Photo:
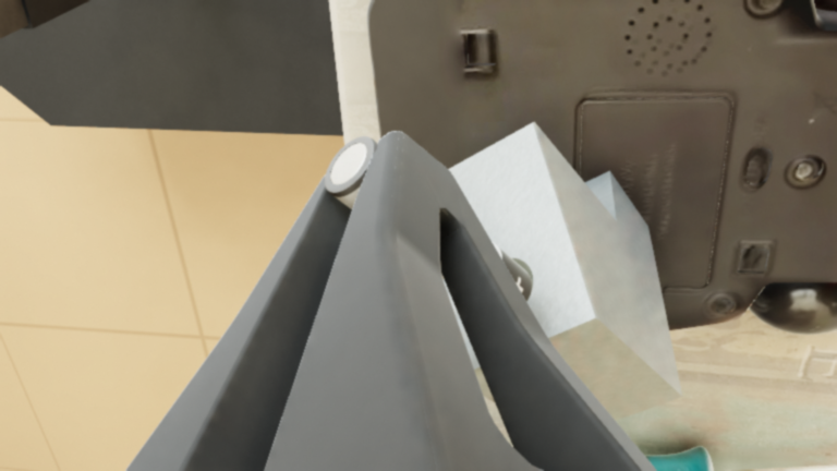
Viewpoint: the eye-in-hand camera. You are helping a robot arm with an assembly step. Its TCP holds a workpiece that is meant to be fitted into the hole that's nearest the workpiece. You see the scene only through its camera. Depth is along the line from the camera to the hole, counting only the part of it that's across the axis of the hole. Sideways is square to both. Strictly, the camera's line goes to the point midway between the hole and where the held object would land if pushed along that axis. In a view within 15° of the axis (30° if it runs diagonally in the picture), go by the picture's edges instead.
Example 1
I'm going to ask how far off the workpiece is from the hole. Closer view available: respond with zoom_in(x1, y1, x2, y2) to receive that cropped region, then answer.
zoom_in(430, 200, 660, 430)
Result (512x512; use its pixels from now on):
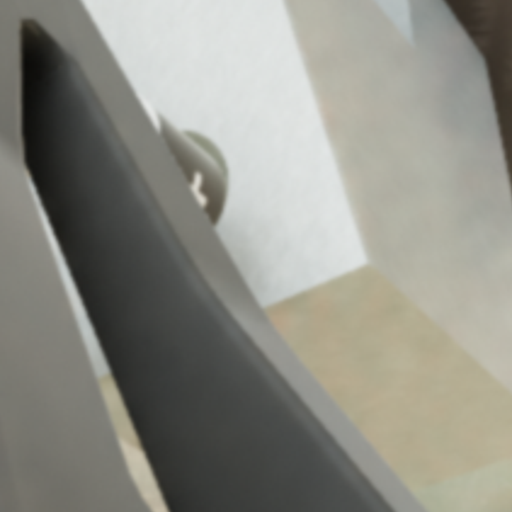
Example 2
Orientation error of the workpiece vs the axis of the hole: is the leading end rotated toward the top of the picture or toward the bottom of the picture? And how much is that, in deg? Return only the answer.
0°
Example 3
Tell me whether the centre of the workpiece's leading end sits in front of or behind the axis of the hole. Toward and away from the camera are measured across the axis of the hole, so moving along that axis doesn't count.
in front
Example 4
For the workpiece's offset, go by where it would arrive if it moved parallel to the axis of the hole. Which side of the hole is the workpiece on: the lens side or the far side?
the lens side
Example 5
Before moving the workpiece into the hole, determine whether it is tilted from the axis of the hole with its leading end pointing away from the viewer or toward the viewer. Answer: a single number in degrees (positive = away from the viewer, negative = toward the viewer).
-8
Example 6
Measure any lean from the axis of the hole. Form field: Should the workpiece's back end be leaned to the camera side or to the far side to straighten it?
The back end should be leaned 8° to the camera side.
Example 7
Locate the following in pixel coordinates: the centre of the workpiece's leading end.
(184, 216)
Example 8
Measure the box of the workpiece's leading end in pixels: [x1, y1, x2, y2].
[134, 162, 236, 270]
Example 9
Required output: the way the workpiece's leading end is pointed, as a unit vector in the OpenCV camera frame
[0.63, 0.50, 0.60]
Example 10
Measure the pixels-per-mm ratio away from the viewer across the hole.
9.0
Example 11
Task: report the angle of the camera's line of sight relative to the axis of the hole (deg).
37°
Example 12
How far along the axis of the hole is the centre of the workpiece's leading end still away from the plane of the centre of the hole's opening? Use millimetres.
7.6 mm
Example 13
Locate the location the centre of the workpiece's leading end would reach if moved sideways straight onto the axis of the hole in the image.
(123, 159)
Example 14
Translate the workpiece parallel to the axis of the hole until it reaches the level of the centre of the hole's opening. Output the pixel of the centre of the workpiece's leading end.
(226, 249)
